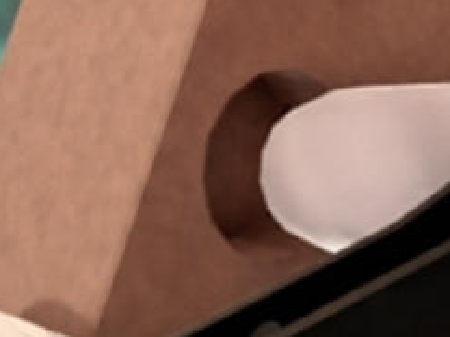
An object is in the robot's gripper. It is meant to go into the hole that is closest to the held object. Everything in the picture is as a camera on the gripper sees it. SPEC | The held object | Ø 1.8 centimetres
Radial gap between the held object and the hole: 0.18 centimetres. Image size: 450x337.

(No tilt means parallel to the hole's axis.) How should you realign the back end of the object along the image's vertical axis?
Tilt it down

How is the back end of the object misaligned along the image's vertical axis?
Tilted up
